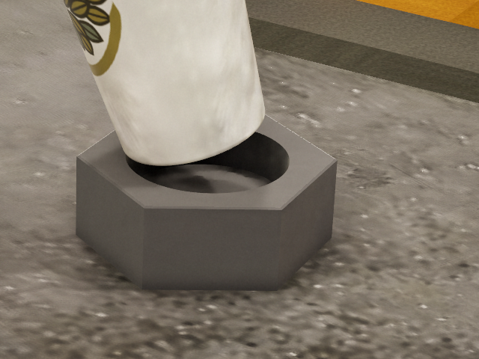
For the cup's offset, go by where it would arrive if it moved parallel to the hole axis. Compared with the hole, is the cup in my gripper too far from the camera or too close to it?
It's too far from the camera.
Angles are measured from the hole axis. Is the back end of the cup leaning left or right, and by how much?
Left, 17°
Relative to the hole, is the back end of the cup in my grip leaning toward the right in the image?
No
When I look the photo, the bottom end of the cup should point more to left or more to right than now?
left
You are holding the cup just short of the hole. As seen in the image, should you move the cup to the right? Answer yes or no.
Yes
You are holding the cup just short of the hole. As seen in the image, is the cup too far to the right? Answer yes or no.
No
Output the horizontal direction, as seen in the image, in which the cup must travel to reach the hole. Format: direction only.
right
